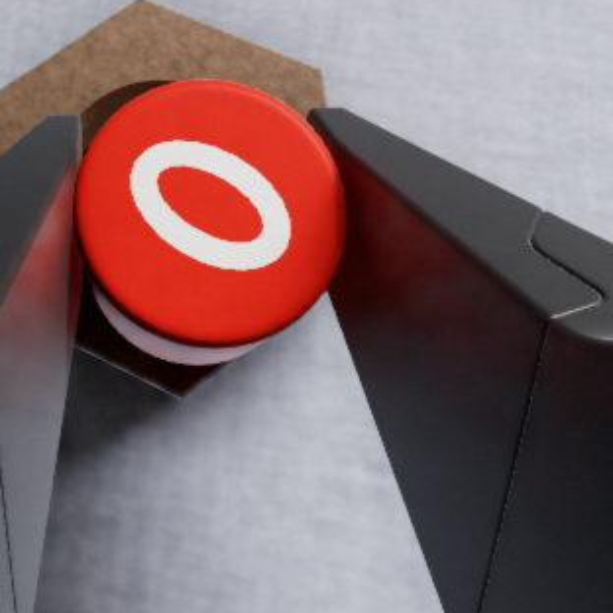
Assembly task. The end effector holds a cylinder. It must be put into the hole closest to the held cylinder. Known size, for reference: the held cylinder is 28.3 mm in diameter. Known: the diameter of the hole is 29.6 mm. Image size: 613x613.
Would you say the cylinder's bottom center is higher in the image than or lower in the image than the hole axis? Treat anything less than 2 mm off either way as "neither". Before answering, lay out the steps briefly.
Bottom at (192, 254), hole at (159, 180)
Gap along the axis ≈ 0.9 mm
Pushed straight in, it lands at (192, 255)
Its miss has a component of 75.0 px down in the image
Scale that way ≈ 7.27 px/mm
Offset = 75.0 / 7.27 = 10.3 mm
=> lower
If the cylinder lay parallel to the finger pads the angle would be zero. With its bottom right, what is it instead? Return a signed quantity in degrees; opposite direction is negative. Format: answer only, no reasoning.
+1
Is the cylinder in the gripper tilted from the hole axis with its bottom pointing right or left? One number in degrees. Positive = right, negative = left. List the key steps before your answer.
Bottom at (192, 254)
20 mm back along its center line: (203, 222)
If it were straight, that would be at (197, 226)
The difference has a component of 5.4 px right
At about 8.95 px/mm, that's 5.4 / 8.95 = 0.6 mm
Its back end leans asin(0.6 / 20) = 2° that way, so its bottom points left
=> -2
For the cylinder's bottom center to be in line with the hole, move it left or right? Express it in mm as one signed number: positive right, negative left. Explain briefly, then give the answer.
Bottom at (192, 254), hole at (159, 180)
Gap along the axis ≈ 0.9 mm
Pushed straight in, it lands at (192, 255)
Its miss has a component of 30.4 px right
Scale that way ≈ 7.35 px/mm
Offset = 30.4 / 7.35 = 4.1 mm
=> -4.1
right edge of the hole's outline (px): (267, 178)
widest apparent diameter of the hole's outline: 215 px
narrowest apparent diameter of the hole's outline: 208 px
